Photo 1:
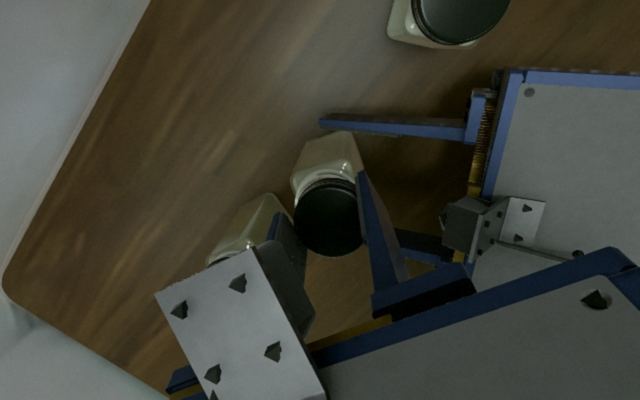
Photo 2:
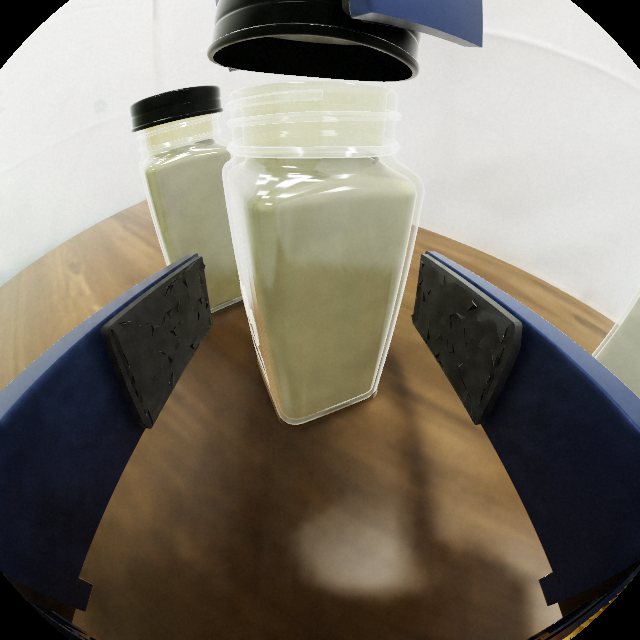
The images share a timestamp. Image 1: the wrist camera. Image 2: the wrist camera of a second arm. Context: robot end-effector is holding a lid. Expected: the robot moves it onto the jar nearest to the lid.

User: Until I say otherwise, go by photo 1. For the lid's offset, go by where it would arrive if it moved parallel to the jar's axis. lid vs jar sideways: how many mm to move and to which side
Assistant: 3.8 mm, left
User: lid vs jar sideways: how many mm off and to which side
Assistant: 3.8 mm, right
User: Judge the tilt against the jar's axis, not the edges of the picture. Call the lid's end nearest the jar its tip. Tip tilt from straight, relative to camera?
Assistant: 5.5° away from the camera.
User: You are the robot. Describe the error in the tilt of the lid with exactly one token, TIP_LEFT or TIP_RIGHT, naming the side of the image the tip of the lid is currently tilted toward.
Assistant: TIP_RIGHT
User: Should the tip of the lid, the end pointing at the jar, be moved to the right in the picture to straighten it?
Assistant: No
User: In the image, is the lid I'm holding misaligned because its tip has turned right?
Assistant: Yes
